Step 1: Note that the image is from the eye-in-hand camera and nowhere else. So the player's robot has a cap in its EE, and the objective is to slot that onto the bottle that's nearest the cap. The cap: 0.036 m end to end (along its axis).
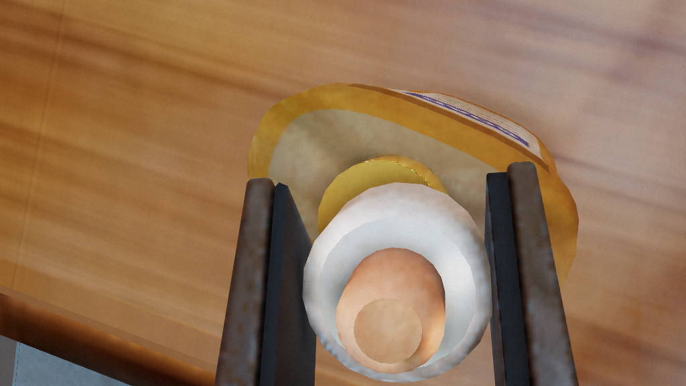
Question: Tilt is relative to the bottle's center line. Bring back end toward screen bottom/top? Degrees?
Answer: Toward screen top, 2°

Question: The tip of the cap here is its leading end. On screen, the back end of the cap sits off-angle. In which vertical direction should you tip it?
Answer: Up

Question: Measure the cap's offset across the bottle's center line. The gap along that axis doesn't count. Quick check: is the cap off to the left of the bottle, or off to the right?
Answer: It's off to the right.

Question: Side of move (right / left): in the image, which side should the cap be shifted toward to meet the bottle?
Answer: Left

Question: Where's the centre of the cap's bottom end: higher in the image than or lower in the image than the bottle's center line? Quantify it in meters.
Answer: Lower, 0.006 m

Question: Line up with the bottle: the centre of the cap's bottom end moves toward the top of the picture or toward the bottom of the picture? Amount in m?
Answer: Up, 0.006 m

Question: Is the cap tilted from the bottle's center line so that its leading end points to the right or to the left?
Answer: Left

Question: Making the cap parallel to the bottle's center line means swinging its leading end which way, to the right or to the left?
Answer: Right

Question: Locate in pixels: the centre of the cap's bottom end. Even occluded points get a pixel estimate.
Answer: (402,265)

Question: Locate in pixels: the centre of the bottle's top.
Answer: (378,224)

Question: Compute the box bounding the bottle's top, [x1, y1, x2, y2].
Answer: [317, 160, 442, 287]

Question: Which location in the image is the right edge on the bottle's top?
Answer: (443,227)

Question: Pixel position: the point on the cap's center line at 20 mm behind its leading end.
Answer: (395,296)

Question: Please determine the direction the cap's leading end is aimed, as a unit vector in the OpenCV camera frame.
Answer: [0.14, -0.15, 0.98]

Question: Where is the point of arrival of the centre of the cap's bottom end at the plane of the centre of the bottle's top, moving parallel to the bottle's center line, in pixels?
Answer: (409,256)

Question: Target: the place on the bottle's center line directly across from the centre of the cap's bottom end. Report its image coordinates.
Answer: (370,231)
